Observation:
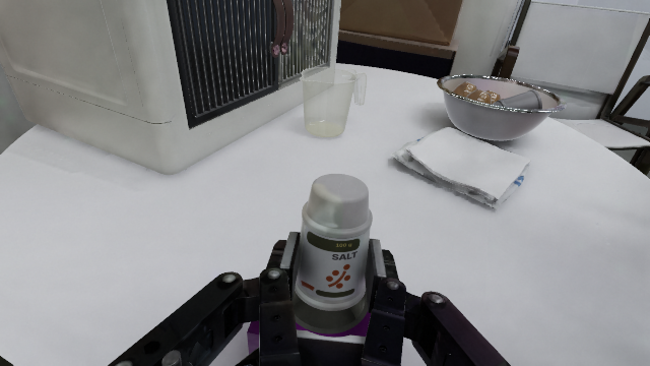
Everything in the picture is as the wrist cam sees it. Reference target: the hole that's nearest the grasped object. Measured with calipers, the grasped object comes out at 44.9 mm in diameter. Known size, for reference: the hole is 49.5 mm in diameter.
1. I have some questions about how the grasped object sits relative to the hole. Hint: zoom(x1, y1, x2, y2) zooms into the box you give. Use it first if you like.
zoom(180, 86, 460, 366)
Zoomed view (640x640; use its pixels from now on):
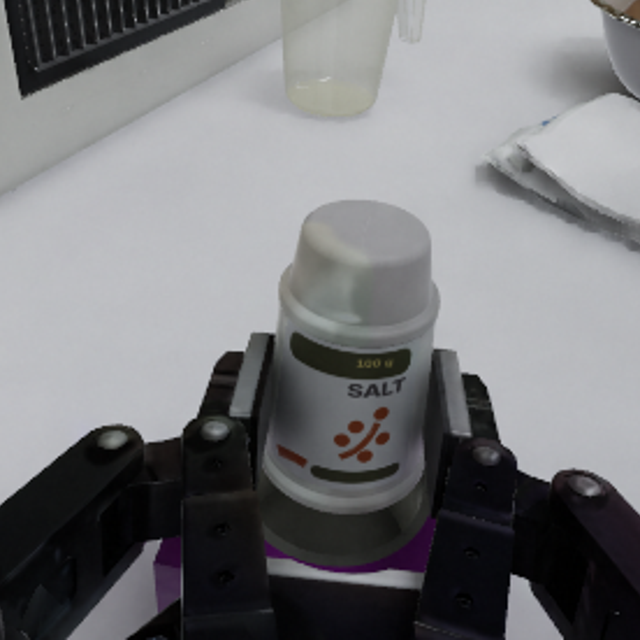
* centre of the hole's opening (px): (334, 470)
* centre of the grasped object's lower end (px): (341, 448)
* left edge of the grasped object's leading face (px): (258, 437)
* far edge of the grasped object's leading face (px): (348, 393)
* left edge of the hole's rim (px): (245, 457)
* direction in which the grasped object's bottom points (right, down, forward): [-0.08, 0.89, 0.45]
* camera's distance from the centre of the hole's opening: 21.2 cm
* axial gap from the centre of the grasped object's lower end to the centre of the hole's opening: 9.3 mm
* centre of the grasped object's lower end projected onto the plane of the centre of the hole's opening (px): (338, 471)
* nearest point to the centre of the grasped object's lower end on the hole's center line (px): (336, 448)

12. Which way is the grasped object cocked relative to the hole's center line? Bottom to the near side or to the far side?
near side
